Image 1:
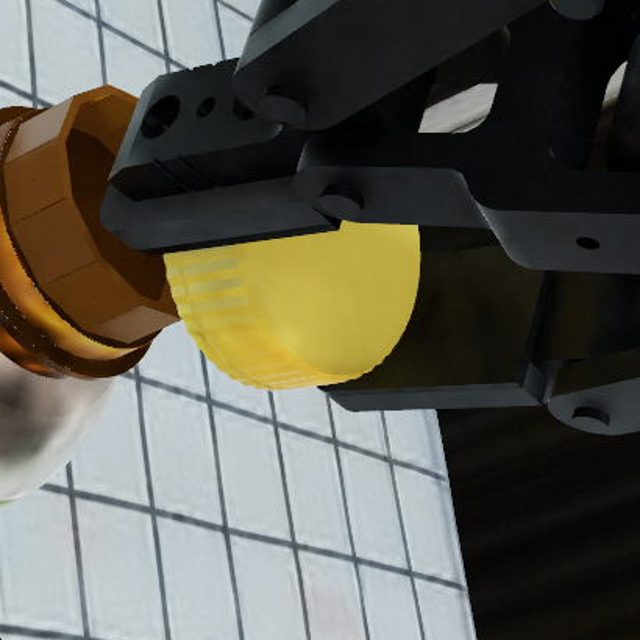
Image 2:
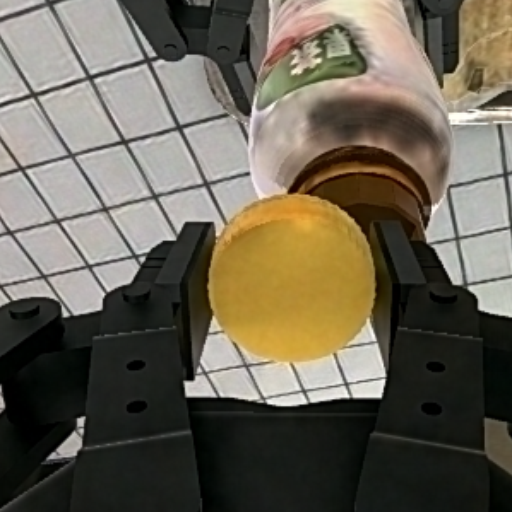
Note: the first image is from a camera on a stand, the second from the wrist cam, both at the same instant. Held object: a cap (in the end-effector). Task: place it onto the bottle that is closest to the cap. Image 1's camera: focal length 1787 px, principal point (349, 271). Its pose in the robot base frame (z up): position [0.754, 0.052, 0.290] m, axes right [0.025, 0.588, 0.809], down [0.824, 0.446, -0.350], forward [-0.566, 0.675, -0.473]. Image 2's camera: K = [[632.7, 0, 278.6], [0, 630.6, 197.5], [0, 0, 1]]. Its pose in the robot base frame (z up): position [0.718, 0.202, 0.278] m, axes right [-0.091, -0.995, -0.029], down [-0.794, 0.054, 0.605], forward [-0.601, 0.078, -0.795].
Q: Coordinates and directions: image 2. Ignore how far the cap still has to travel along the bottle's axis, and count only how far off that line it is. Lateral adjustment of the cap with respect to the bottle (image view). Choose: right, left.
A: Right
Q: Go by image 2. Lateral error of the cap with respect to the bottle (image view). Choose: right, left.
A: Left
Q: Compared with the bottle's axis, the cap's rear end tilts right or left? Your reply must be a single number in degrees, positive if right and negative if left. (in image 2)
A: 1
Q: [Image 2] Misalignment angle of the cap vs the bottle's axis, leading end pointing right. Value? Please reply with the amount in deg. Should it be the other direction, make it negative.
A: -1
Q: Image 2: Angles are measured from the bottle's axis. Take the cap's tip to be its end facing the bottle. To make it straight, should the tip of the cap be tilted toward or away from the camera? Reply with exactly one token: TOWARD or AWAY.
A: TOWARD
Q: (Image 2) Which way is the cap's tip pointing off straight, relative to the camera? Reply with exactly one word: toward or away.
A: away
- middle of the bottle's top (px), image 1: (146, 200)
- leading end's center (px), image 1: (263, 249)
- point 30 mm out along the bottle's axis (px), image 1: (323, 113)
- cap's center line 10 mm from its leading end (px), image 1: (317, 241)
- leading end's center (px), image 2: (291, 268)
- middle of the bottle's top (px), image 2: (360, 251)
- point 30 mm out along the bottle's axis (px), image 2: (370, 343)
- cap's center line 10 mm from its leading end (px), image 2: (291, 287)
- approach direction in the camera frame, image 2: [0.03, -0.61, 0.80]
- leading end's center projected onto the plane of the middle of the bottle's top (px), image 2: (292, 250)
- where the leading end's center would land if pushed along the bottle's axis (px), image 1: (226, 265)
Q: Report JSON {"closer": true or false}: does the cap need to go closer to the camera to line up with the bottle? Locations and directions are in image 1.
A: {"closer": true}
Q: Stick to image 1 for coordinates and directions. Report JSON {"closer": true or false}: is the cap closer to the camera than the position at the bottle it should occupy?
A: {"closer": false}
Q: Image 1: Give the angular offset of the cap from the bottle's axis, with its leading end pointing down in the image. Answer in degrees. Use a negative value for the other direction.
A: -11
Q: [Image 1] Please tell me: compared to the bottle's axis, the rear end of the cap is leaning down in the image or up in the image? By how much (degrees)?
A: down, 11 degrees
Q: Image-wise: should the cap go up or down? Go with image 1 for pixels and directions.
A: Up
